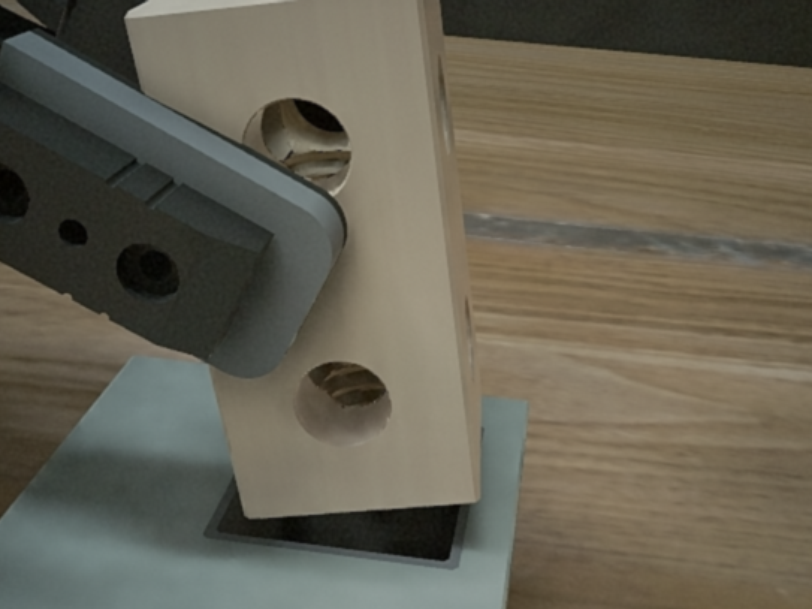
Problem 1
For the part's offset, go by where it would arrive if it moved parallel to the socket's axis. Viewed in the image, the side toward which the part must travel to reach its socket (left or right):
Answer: Left

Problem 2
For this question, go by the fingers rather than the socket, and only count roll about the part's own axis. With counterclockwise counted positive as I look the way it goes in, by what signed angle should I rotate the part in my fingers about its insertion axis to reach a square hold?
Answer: -8°

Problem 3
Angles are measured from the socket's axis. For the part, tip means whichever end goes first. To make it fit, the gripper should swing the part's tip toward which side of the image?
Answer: Left

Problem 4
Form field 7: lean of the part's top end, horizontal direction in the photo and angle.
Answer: Left, 9°

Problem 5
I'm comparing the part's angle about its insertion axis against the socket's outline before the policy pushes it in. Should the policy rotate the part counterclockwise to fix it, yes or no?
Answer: No.

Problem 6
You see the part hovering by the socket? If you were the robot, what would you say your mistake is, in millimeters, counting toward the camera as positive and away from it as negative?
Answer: +0.9 mm

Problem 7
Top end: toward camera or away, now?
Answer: away
